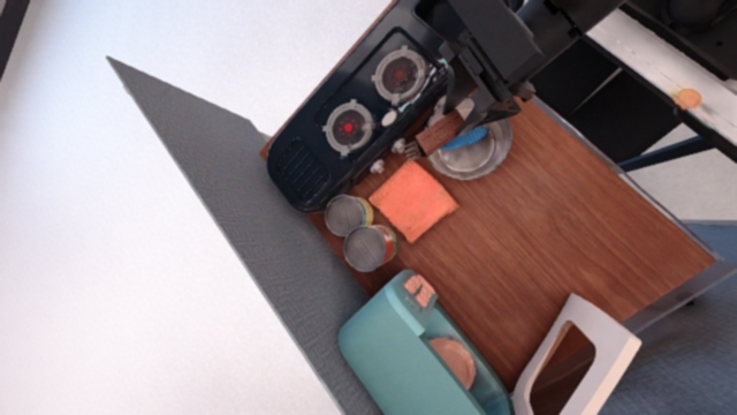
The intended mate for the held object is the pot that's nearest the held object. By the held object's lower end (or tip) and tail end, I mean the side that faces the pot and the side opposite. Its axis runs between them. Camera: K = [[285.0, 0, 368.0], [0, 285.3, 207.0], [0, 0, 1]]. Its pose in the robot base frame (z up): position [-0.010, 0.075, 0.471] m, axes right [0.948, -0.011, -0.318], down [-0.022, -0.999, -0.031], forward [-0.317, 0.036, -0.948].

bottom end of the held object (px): [441, 132]
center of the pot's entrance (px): [465, 137]
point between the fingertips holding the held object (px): [451, 125]
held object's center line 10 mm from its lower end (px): [441, 130]
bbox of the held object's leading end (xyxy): [415, 108, 469, 156]
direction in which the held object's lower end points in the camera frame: [0.32, 0.06, 0.94]
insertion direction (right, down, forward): [0.32, 0.03, 0.95]
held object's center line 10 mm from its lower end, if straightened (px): [441, 130]
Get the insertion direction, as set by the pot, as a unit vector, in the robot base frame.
[0.00, 0.00, -1.00]
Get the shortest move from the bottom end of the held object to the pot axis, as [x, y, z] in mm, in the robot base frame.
[31.9, -6.9, 0.0]
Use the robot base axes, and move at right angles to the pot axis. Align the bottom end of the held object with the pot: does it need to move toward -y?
yes
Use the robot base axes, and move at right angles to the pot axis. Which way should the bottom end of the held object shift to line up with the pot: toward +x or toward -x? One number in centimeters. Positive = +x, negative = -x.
+3.2
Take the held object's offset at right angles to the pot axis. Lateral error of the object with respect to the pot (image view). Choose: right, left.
Left
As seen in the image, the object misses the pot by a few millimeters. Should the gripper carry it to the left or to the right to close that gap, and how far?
To the right, 31 mm
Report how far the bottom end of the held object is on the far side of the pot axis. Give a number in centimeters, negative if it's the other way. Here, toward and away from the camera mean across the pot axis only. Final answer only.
+1.0
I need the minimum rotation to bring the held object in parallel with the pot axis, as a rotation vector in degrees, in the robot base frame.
[1, 0, 0]
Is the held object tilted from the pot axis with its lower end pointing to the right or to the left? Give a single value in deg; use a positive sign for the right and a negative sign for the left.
0
